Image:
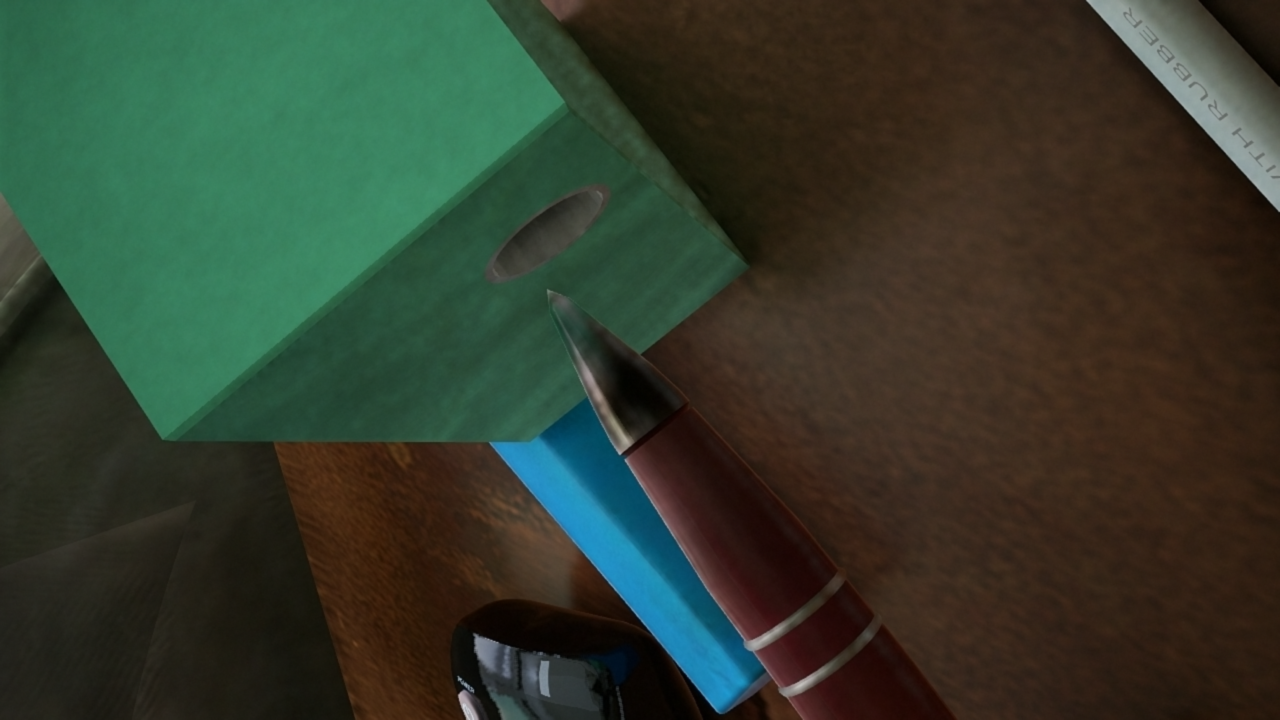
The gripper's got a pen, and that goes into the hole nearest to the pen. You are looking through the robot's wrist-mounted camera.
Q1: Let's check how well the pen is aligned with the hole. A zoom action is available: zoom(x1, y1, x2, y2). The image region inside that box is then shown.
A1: zoom(400, 140, 810, 550)
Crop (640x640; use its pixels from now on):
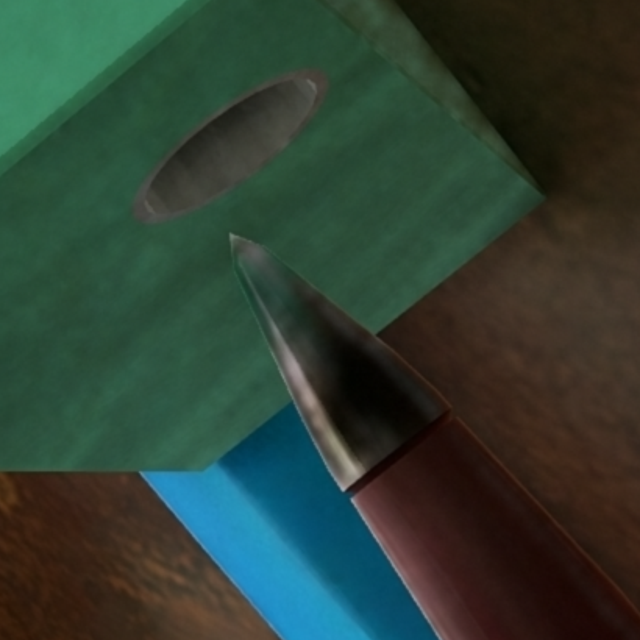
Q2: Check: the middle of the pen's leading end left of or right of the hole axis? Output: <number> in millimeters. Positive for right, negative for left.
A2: -3
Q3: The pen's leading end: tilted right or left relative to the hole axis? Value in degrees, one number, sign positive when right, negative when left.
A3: -1
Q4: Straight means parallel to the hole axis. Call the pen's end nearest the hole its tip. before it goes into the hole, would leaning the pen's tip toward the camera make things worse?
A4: yes
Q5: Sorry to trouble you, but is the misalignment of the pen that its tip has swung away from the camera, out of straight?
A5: No
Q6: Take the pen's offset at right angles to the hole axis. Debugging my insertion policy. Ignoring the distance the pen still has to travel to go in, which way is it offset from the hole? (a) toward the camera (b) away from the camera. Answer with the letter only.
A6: b
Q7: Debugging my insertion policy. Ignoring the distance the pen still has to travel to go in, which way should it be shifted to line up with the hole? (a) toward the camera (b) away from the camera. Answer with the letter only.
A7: a
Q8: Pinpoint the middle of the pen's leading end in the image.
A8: (229, 232)
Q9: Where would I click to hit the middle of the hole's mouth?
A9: (231, 147)
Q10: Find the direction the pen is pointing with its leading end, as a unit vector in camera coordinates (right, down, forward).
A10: [-0.61, -0.79, 0.07]
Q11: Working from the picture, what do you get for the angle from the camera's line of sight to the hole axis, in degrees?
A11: 72
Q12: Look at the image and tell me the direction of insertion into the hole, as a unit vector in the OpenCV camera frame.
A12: [-0.59, -0.79, 0.19]
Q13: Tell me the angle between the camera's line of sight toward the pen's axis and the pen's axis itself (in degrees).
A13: 81
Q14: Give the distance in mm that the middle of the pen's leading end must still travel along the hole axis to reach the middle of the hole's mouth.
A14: 3 mm
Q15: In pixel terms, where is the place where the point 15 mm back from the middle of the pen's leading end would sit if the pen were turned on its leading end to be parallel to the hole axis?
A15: (377, 432)
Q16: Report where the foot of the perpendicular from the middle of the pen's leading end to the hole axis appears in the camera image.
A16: (258, 183)
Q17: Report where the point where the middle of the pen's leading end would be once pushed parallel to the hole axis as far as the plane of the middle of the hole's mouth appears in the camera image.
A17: (203, 197)
